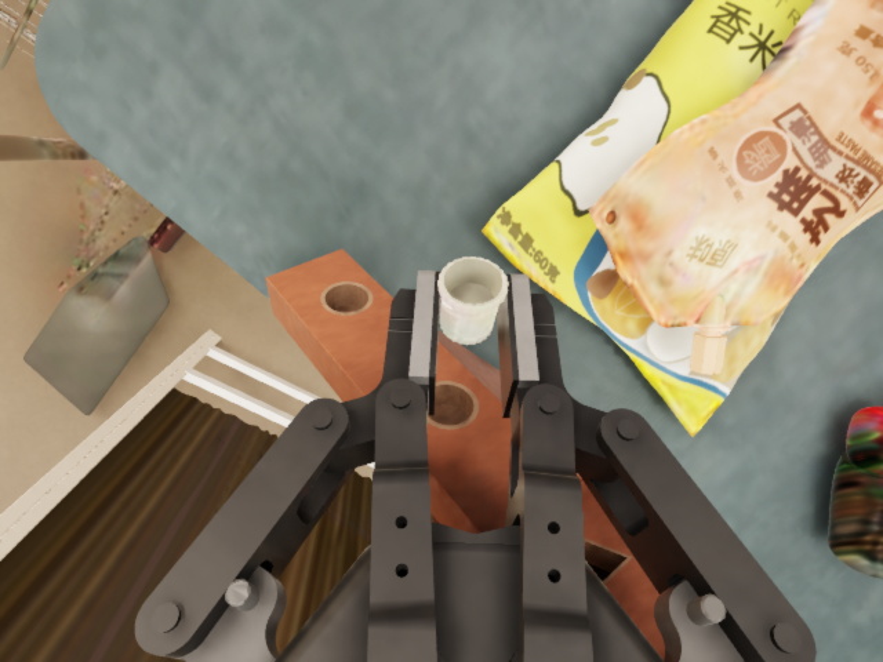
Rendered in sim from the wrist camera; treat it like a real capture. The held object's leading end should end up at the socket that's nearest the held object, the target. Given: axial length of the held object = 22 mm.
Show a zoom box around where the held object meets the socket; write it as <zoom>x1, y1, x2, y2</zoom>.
<zoom>390, 240, 640, 490</zoom>
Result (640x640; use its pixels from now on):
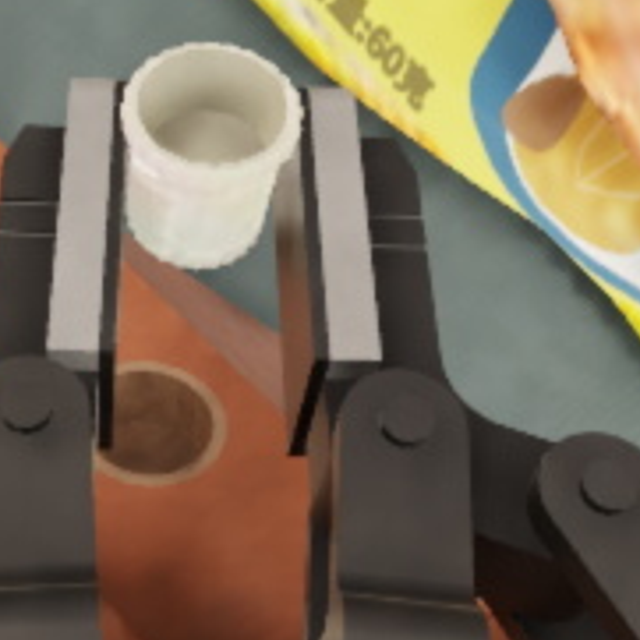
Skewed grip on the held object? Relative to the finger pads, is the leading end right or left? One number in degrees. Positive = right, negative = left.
0
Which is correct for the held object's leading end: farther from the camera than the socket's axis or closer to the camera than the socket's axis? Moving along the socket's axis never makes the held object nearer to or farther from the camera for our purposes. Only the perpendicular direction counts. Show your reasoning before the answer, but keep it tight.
Leading end at (193, 220), socket at (147, 420)
Gap along the axis ≈ 34.9 mm
Pushed straight in, it lands at (171, 399)
Its miss has a component of 24.1 px farther from the camera
Scale that way ≈ 5.71 px/mm
Offset = 24.1 / 5.71 = 4.2 mm
Final answer: farther
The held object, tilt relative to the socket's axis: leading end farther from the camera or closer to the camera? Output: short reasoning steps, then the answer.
If it were straight, the held object would be seen about 46° from end-on
It's seen about 36° from end-on
Its rear end leans 46 - 36 = 10° closer to the camera, so its leading end points farther from the camera
Final answer: farther
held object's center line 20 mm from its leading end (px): (204, 114)
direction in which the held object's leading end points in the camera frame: [-0.03, 0.58, 0.82]
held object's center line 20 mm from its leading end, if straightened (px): (209, 92)
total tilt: 10°
